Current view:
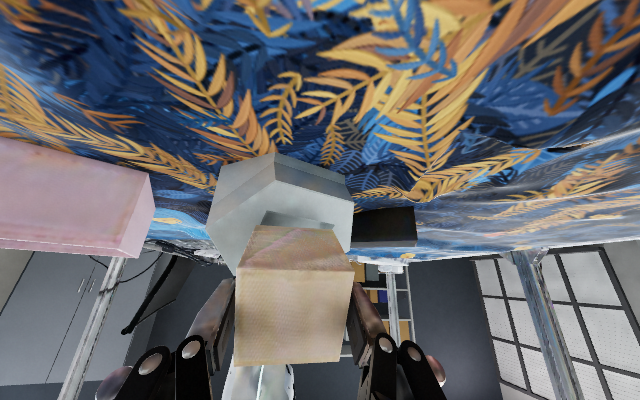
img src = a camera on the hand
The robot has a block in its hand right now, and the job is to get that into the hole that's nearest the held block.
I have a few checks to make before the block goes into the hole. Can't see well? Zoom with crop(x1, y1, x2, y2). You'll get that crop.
crop(170, 170, 400, 400)
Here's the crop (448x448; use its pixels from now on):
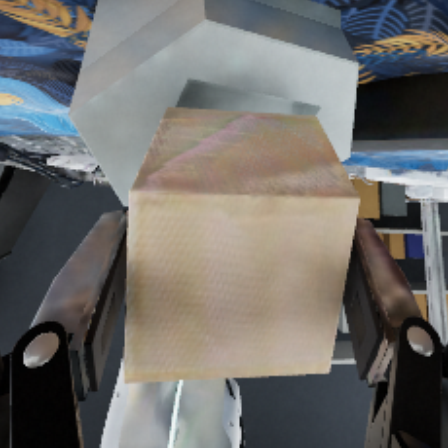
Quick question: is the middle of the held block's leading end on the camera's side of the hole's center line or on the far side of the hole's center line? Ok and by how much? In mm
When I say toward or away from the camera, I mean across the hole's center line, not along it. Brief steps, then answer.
Leading end at (237, 179), hole at (232, 140)
Gap along the axis ≈ 19.8 mm
Pushed straight in, it lands at (232, 141)
Its miss has a component of 0.3 px away from the camera
Scale that way ≈ 1.4 px/mm
Offset = 0.3 / 1.4 = 0.2 mm
Final answer: far side, 0.2 mm
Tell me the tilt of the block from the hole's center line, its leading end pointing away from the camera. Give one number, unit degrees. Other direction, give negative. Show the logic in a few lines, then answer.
If it were straight, the block would be seen about 57° from end-on
It's seen about 31° from end-on
Its rear end leans 57 - 31 = 26° towards the camera, so its leading end points away from the camera
Final answer: 26
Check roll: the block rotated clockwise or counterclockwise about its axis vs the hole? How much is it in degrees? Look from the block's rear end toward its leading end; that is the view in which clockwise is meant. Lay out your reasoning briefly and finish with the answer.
Across its leading end, its midline runs from (163, 176) to (307, 181)
Matched to the hole, that would run from (167, 158) to (302, 198)
So it's rolled about 16° counterclockwise
Final answer: counterclockwise, 16°
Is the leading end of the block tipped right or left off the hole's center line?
right
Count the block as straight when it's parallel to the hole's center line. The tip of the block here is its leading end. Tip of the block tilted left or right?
Right
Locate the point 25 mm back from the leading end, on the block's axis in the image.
(238, 216)
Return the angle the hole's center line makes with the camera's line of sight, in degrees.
52°
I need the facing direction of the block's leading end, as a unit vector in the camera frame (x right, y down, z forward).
[-0.14, -0.24, 0.96]
